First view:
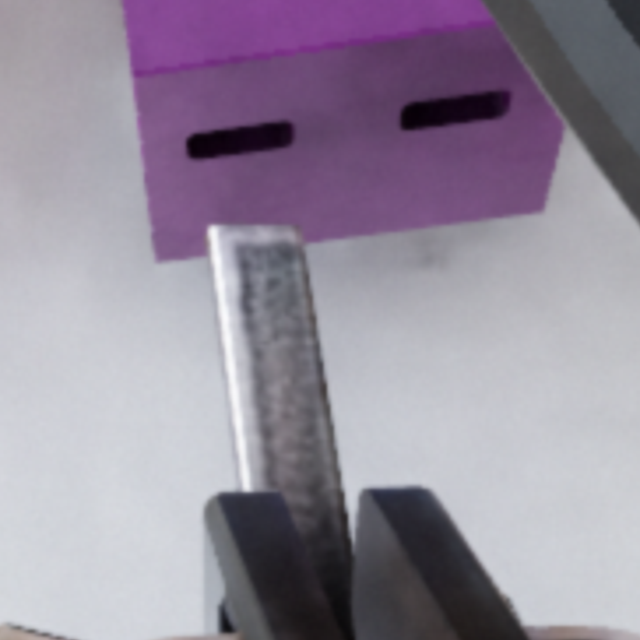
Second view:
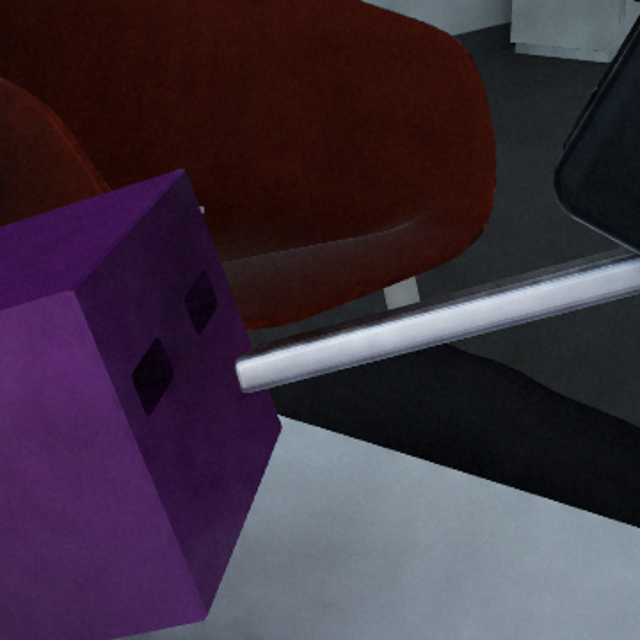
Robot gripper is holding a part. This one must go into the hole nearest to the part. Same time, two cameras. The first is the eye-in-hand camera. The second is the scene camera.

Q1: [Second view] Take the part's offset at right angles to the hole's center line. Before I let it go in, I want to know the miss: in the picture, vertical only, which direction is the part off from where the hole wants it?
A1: Down
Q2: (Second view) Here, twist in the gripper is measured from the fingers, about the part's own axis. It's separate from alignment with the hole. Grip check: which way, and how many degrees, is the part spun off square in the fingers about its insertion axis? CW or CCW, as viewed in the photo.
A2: CW 4.6°
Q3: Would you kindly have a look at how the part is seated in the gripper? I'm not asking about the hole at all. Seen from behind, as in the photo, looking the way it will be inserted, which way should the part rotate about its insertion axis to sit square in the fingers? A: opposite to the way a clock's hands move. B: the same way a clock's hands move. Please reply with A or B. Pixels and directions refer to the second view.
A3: A
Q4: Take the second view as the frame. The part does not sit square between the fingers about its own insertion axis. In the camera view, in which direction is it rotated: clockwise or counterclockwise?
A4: Clockwise
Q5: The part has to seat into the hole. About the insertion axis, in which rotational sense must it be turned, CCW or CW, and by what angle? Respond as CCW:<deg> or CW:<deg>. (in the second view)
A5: CCW:12.6
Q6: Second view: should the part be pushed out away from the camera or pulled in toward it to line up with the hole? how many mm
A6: pulled in toward the camera, 0.6 mm
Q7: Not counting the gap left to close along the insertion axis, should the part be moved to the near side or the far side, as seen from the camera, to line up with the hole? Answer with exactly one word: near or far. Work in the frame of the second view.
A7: near
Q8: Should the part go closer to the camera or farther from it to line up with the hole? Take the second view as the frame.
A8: Closer
